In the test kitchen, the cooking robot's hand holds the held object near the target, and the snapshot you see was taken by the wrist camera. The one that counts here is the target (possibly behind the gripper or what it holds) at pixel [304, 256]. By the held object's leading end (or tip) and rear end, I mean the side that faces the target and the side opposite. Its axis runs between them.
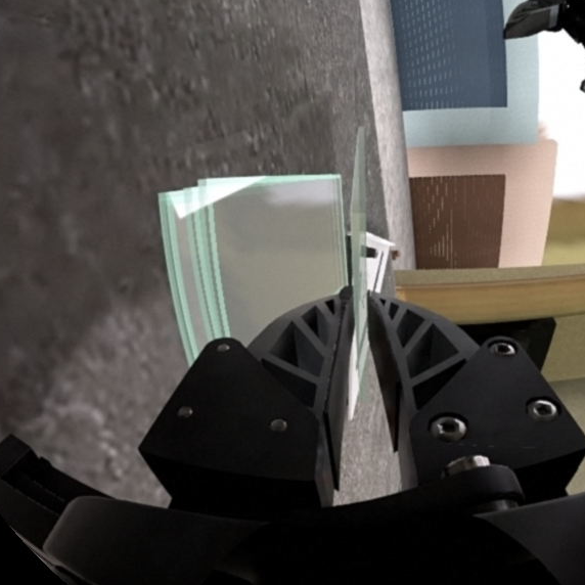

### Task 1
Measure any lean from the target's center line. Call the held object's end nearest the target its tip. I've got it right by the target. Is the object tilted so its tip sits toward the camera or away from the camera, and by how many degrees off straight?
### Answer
Tip toward the camera, 13°
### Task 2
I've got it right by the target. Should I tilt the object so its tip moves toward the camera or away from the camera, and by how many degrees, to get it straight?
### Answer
Tip away from the camera, 13°
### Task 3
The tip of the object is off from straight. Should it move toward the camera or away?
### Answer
away
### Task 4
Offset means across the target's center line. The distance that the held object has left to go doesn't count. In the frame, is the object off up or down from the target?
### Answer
up
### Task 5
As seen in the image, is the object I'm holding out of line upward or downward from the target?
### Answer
upward
